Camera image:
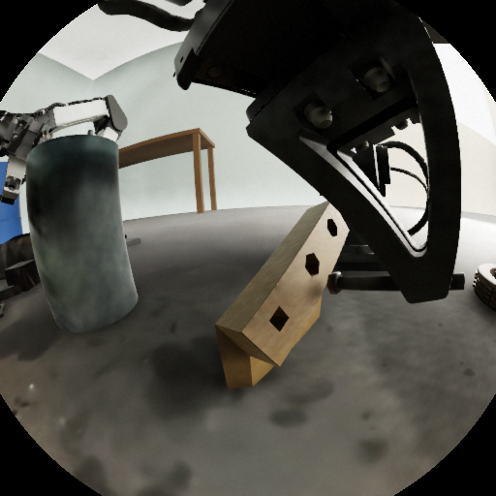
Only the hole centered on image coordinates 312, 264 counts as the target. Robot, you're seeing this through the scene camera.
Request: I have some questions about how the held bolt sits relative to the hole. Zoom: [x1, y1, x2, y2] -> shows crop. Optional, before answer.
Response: [270, 210, 420, 360]
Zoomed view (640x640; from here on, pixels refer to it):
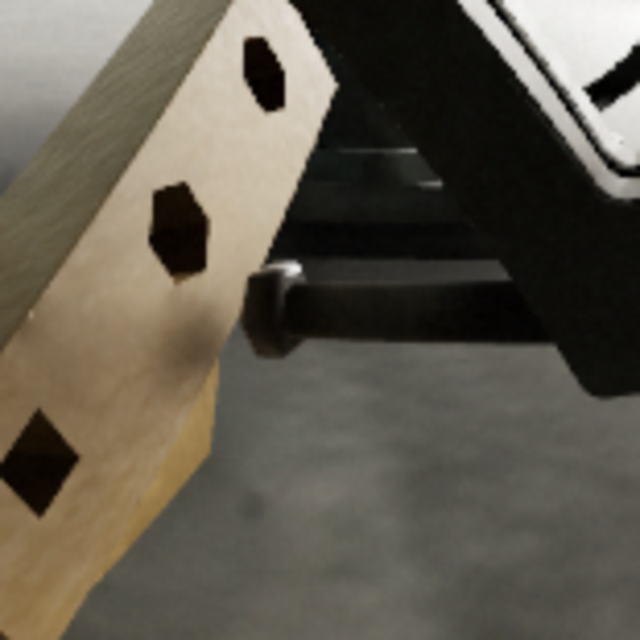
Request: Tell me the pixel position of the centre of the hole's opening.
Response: (180,231)
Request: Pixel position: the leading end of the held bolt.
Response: (258,309)
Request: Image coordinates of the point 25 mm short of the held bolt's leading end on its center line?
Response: (506,312)
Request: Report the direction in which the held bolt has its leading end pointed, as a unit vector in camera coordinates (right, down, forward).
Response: [-0.59, 0.08, 0.80]
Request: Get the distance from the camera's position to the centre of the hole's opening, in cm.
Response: 8.3 cm
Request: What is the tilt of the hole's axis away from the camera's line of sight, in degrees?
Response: 53°
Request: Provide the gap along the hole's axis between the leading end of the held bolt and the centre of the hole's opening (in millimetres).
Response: 4.4 mm
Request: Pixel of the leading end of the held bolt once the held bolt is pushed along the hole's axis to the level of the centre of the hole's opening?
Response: (222,313)
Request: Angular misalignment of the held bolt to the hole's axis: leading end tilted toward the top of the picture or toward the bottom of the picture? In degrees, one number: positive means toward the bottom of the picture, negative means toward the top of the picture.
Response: -7
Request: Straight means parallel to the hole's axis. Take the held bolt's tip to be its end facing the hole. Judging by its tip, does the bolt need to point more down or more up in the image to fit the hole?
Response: down
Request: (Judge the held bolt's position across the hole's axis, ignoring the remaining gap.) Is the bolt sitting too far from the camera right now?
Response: Yes
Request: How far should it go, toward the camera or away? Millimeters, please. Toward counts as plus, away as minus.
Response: +5.4 mm
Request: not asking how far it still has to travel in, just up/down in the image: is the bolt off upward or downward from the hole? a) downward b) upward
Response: a
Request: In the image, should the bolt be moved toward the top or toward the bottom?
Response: Top
